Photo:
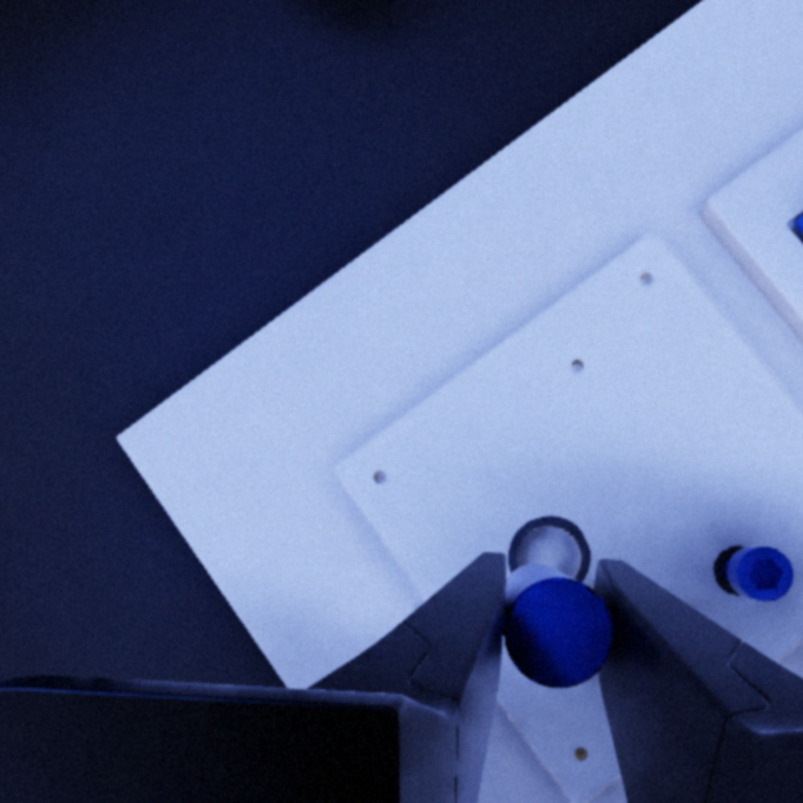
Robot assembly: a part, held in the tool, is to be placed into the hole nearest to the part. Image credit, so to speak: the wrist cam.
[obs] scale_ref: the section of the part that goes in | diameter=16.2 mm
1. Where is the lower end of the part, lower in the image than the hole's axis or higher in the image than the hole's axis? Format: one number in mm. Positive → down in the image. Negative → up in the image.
9
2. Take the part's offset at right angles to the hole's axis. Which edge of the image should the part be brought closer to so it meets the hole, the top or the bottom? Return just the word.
top
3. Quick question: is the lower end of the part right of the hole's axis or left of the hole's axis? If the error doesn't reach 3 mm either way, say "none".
left
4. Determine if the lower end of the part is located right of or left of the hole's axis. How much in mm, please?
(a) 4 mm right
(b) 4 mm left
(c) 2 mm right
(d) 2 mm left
b
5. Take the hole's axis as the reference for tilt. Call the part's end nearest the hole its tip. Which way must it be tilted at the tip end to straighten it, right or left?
right
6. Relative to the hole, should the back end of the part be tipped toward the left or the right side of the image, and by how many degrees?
Toward the left side, 3.0 degrees
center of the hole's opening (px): (549, 557)
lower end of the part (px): (535, 599)
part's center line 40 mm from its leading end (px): (552, 623)
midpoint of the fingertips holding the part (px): (540, 583)
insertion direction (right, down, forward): [0.05, 0.07, 1.00]
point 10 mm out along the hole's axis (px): (550, 558)
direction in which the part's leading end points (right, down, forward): [0.00, 0.05, 1.00]
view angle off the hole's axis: 2.3°
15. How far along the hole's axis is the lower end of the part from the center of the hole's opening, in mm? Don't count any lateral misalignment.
Hard to tell from nearly end-on: about 11 to 28 mm. A look from the side would settle it.
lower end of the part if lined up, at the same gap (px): (553, 559)
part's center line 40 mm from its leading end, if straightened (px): (539, 619)
